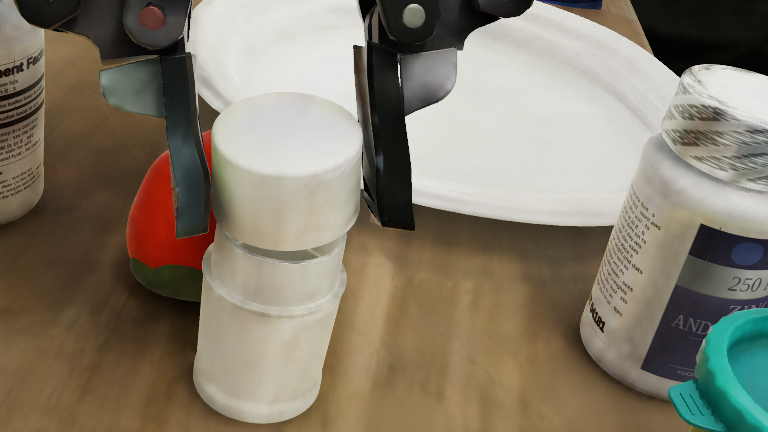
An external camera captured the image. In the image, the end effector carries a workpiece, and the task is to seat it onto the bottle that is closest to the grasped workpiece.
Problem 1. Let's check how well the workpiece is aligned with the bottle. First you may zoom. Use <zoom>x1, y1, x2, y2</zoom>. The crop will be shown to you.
<zoom>180, 80, 410, 310</zoom>
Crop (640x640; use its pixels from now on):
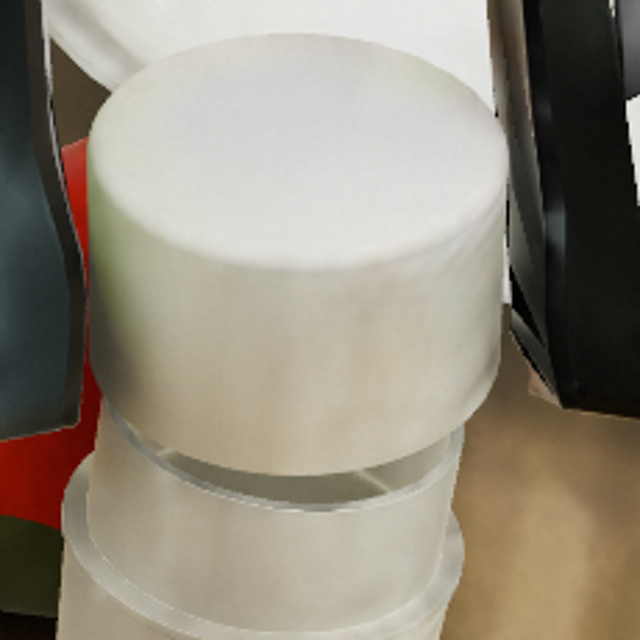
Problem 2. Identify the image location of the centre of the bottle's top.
[286, 401]
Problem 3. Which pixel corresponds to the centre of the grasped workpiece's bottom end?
[296, 344]
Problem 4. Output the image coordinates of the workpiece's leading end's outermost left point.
[88, 330]
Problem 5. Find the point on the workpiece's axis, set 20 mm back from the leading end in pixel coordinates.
[298, 133]
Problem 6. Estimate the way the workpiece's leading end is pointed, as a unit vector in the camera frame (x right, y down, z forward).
[-0.07, 0.79, 0.61]
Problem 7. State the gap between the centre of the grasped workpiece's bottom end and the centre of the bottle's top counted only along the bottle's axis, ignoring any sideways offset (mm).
5 mm
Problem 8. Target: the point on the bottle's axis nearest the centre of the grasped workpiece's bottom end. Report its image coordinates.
[294, 346]
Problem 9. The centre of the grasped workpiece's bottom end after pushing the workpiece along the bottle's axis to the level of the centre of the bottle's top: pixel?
[287, 399]
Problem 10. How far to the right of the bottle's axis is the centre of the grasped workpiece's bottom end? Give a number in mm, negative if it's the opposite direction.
0
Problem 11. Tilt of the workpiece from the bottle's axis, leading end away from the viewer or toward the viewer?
away
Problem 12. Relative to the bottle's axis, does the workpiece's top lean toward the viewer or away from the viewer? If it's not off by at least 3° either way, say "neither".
toward
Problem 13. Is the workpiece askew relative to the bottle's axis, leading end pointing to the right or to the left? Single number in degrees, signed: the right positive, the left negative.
6.3
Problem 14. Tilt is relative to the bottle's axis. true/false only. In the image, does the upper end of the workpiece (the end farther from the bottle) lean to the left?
true
